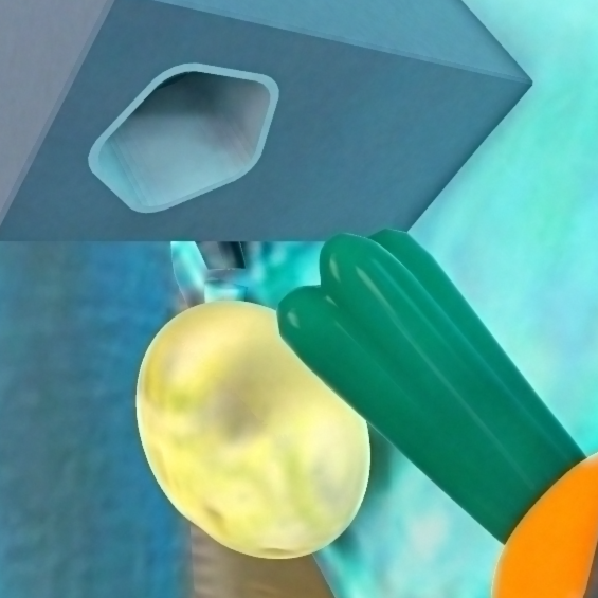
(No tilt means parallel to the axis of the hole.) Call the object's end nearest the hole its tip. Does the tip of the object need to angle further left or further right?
Further right

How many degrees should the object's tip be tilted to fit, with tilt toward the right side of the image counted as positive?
12°

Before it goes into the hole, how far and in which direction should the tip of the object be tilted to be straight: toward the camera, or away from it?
2° toward the camera

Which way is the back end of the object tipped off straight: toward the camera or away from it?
The back end is tipped toward the camera.

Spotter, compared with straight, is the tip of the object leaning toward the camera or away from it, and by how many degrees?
Away from the camera, 2°

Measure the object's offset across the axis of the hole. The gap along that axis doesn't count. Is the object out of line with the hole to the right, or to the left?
right

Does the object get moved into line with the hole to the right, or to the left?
left
